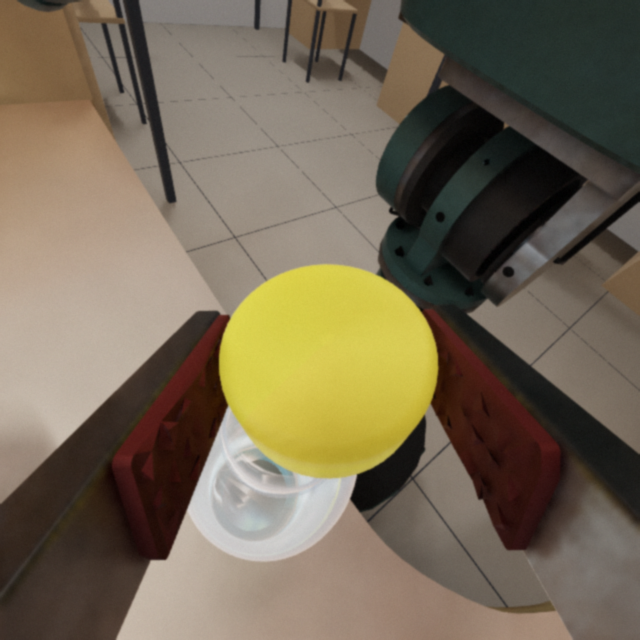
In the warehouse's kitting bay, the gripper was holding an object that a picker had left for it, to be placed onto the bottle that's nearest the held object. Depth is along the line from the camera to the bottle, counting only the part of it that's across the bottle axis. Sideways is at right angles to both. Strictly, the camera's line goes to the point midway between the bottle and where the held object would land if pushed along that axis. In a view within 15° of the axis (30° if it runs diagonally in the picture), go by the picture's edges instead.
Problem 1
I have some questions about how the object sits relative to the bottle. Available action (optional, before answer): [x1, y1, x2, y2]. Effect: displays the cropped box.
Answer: [70, 250, 410, 590]
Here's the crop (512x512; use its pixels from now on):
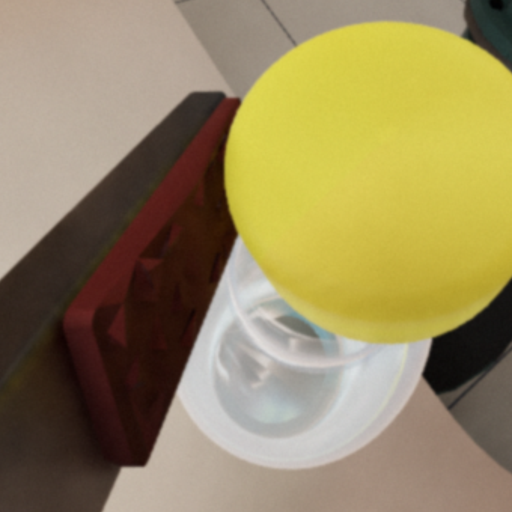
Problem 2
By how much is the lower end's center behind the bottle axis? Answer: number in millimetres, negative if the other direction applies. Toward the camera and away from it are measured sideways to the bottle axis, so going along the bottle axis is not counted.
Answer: +3.6
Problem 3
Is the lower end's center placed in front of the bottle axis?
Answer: No
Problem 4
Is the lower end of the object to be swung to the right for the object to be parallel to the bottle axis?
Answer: No
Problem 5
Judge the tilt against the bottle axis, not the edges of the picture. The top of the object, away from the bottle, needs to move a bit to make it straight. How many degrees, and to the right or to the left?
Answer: 11° to the right
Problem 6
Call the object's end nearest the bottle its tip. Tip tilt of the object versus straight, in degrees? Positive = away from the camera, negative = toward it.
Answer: +6°
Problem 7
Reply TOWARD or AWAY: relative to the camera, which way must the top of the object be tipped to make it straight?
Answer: AWAY
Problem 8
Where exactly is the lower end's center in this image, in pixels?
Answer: (386, 193)
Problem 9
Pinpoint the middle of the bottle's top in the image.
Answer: (335, 237)
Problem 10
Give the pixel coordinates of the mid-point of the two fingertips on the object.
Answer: (386, 142)
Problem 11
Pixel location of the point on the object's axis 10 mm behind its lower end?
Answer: (388, 163)
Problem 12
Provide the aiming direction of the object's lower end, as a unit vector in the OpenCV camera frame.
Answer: [0.00, 0.54, 0.84]
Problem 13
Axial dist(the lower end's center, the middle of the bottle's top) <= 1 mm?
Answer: No
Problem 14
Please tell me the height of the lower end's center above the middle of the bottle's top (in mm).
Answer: 16.8
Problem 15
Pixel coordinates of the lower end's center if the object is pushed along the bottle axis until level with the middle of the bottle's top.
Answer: (365, 230)
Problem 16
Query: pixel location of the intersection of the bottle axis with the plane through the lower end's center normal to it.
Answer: (352, 200)
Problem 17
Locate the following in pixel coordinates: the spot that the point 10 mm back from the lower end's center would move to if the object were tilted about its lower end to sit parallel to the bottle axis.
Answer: (404, 163)
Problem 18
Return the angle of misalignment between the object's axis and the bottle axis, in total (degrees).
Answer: 12
